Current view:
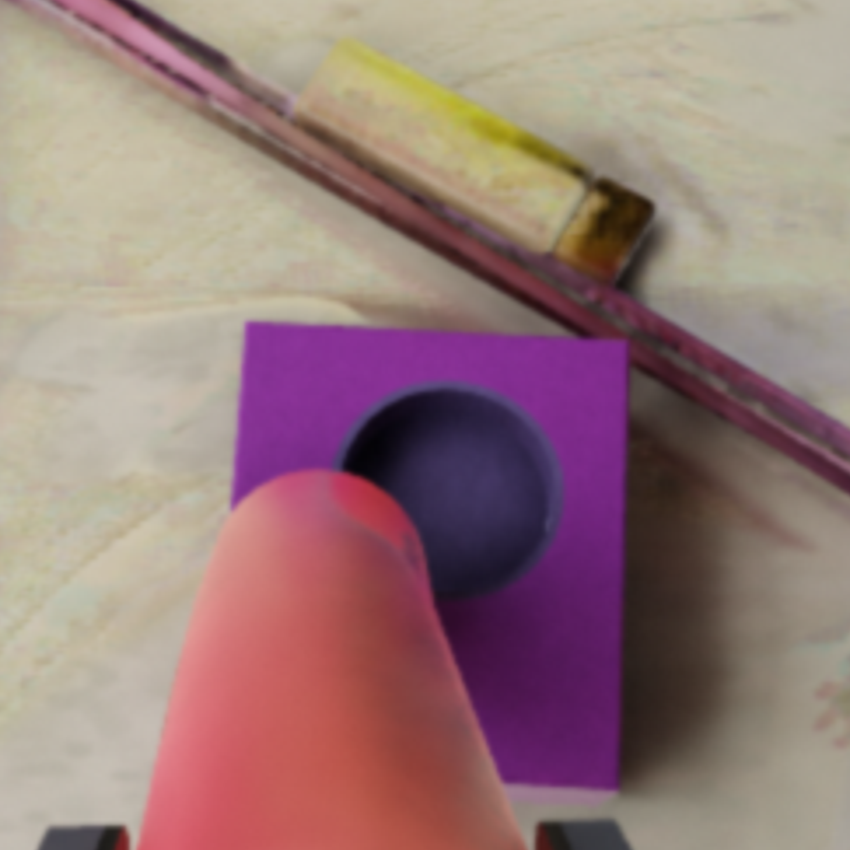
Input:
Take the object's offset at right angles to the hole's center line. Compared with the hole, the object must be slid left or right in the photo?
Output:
Right

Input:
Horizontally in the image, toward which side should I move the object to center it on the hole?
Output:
The right.

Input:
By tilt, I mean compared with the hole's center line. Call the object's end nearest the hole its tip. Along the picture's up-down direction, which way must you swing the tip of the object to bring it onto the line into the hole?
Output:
Downward

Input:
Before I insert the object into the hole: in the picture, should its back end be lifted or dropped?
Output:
Lifted

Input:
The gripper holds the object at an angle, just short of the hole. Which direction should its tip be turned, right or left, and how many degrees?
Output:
Right, 2 degrees

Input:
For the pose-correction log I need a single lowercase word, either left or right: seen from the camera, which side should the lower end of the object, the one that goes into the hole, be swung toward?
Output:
right

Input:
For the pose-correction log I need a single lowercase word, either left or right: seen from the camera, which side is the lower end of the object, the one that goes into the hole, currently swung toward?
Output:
left

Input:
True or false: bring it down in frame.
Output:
False
